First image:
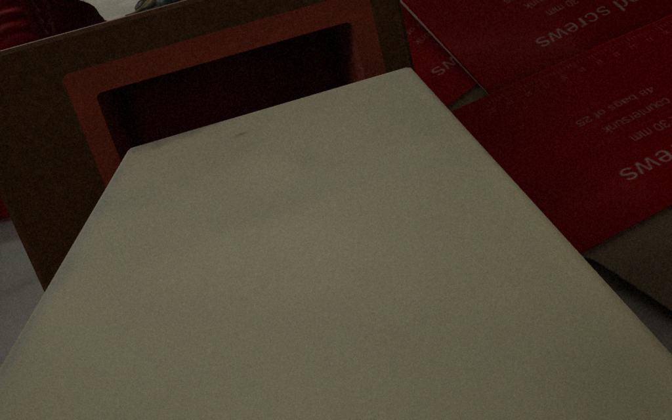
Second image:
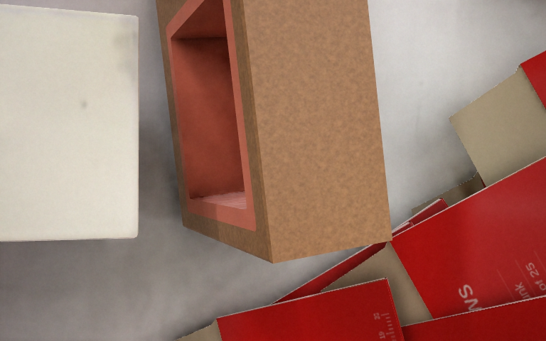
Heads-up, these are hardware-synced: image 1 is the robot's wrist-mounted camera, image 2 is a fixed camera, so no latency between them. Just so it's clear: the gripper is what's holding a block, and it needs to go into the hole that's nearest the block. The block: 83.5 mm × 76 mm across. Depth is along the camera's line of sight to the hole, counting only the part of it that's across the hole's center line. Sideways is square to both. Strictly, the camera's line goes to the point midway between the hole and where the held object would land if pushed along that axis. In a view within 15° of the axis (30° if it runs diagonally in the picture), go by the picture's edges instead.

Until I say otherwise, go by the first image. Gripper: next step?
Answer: Swing the block's back end 8 degrees to the right and 4 degrees toward the viewer, pivoting on its leading end. Move the block 6.3 mm to the left and 11.7 mm toward the viewer. Then guide it straight in.
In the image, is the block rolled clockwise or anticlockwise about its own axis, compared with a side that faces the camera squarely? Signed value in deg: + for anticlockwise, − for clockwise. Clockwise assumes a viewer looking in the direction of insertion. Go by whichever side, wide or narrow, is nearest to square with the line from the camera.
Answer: +9
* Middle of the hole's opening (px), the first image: (266, 190)
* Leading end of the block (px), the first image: (313, 245)
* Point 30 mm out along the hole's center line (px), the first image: (277, 220)
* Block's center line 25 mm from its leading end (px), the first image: (319, 290)
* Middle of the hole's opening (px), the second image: (202, 109)
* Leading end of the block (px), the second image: (131, 136)
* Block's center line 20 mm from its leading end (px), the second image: (80, 134)
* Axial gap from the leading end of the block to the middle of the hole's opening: 27.8 mm
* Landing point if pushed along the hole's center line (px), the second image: (197, 129)
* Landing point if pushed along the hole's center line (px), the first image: (298, 214)
